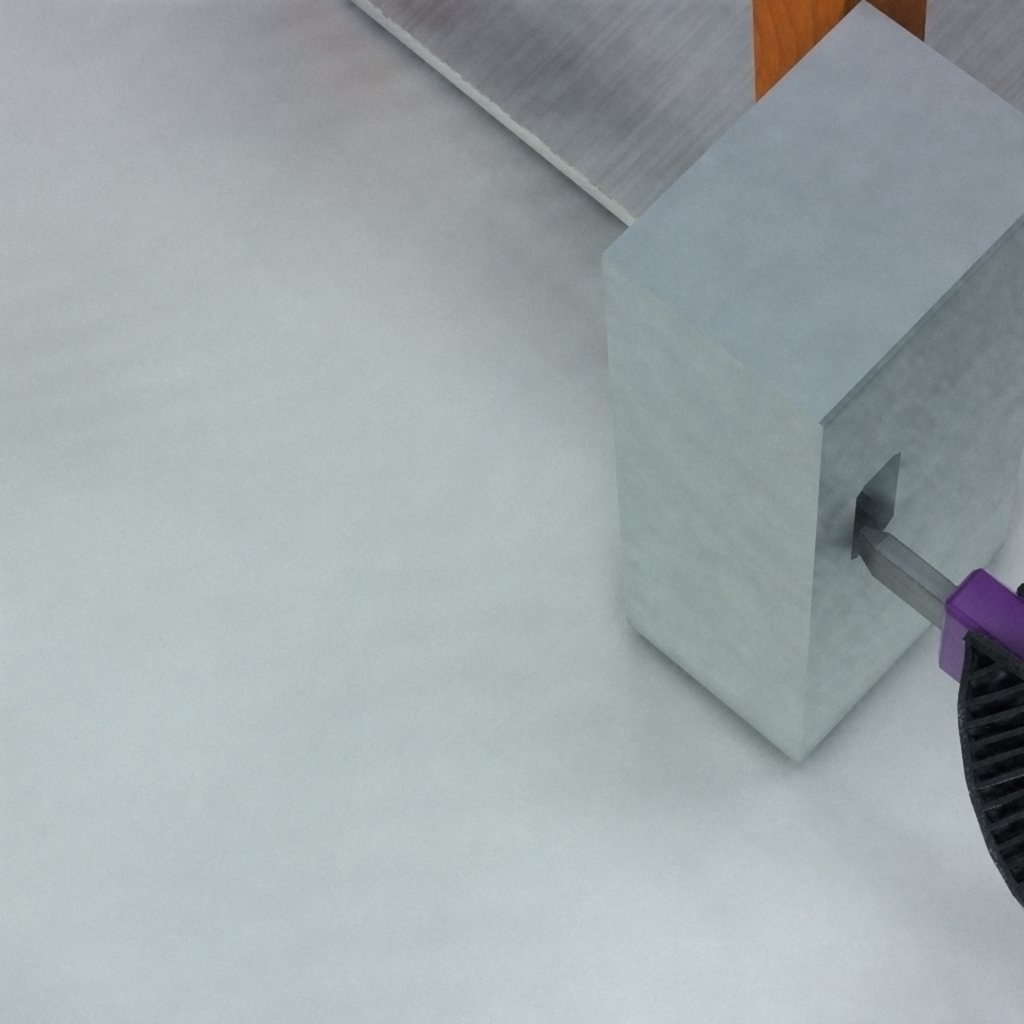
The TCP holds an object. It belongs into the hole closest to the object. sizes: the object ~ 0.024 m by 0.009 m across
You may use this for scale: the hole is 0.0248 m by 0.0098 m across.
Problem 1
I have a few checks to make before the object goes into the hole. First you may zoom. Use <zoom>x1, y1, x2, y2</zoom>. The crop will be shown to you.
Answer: <zoom>730, 410, 1010, 690</zoom>
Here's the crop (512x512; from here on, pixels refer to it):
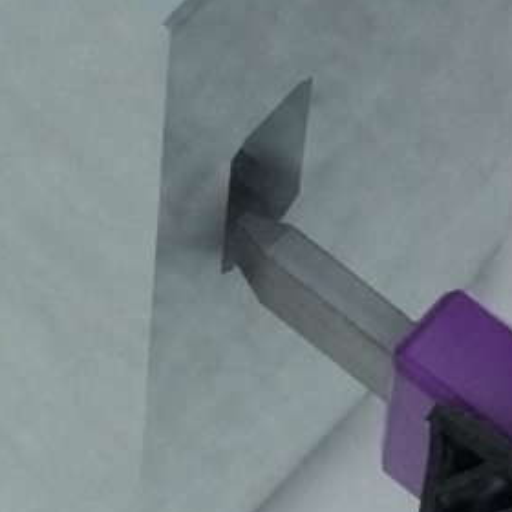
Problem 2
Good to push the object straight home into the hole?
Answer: Not yet. Shift the object 4.9 mm toward the top of the picture and 1.5 mm nearer to the camera. Then push it straight in.
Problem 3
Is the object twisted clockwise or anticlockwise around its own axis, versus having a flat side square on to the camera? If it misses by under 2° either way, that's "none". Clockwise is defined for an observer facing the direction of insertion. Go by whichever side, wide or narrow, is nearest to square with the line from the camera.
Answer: clockwise
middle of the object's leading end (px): [238, 234]
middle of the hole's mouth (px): [265, 177]
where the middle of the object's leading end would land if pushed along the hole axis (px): [231, 228]
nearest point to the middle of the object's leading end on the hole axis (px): [272, 183]
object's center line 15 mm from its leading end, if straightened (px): [383, 348]
